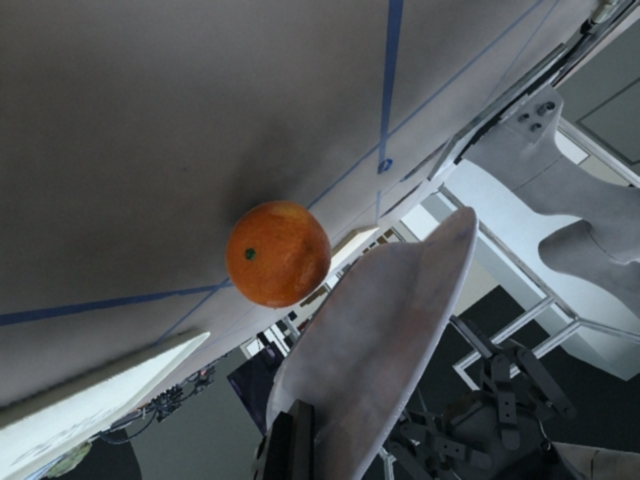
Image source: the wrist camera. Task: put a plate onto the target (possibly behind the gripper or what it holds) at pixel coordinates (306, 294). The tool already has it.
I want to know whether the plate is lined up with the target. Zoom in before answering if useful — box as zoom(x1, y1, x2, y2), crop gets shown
zoom(230, 210, 450, 430)
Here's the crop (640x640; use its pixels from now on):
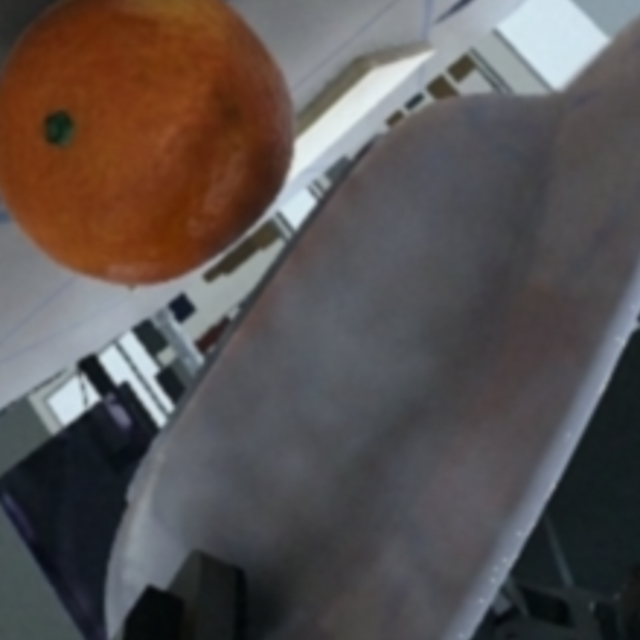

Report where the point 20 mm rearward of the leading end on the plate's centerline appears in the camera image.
(333, 355)

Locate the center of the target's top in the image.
(222, 246)

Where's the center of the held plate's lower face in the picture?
(266, 305)

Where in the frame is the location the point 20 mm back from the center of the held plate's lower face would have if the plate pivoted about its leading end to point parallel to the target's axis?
(318, 372)

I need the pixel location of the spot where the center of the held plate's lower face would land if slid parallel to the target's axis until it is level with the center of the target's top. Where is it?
(221, 247)

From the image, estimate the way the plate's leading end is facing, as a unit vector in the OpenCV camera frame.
[-0.81, -0.54, 0.24]

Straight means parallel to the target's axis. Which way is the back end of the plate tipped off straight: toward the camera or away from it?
The back end is tipped toward the camera.

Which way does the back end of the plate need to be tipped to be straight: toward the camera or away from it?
The back end needs to be tipped away from the camera.

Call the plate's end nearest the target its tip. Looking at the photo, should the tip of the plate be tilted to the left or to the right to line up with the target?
To the right.

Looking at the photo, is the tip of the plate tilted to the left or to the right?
To the left.

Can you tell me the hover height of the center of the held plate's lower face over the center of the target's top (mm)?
17.9

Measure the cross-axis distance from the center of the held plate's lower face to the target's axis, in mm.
0.3
